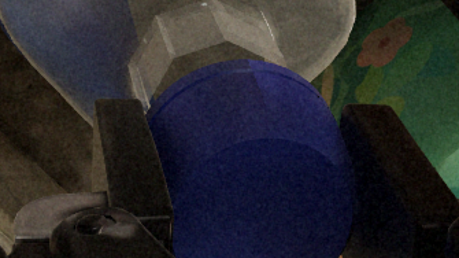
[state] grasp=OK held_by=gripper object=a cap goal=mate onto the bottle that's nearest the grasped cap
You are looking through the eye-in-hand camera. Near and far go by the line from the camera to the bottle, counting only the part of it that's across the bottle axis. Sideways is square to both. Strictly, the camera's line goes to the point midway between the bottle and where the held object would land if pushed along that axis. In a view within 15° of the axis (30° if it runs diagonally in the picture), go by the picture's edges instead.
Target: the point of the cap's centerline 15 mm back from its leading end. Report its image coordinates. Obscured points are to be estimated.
(252, 198)
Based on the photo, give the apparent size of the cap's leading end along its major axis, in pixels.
208 px
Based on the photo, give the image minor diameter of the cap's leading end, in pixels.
181 px
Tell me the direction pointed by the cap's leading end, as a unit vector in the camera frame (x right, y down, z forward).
[-0.03, -0.35, 0.94]
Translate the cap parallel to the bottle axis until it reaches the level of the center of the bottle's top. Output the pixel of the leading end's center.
(224, 128)
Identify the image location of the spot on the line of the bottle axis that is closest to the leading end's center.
(228, 132)
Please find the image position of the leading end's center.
(234, 152)
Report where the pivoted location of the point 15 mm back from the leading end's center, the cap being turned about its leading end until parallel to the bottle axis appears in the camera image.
(253, 199)
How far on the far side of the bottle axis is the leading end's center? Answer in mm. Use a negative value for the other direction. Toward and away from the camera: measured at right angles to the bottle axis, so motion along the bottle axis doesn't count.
3.6
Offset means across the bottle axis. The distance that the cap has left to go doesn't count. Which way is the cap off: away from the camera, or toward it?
away
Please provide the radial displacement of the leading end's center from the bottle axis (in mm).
3.6 mm
